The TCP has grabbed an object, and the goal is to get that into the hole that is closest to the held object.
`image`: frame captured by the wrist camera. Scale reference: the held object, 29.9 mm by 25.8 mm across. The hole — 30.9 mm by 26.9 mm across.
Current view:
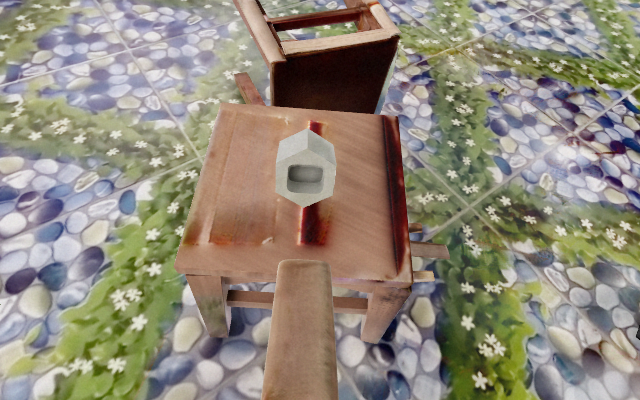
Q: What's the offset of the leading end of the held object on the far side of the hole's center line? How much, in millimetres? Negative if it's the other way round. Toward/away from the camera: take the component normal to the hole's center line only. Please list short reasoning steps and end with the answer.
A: Leading end at (304, 273), hole at (305, 179)
Gap along the axis ≈ 103.5 mm
Pushed straight in, it lands at (305, 185)
Its miss has a component of 5.9 px further from the camera
Scale that way ≈ 1.05 px/mm
Offset = 5.9 / 1.05 = 5.6 mm
Answer: 5.6

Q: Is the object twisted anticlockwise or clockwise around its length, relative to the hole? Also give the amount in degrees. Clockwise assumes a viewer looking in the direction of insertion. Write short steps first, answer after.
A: Across its leading end, its midline runs from (280, 272) to (327, 274)
Matched to the hole, that would run from (280, 272) to (327, 274)
So it's rolled about 0°
Answer: 0 degrees

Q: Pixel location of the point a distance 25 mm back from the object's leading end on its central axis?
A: (302, 307)

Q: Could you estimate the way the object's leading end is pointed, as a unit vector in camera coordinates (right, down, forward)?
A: [-0.02, -0.52, 0.85]

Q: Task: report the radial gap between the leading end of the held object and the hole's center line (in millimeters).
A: 5.6 mm
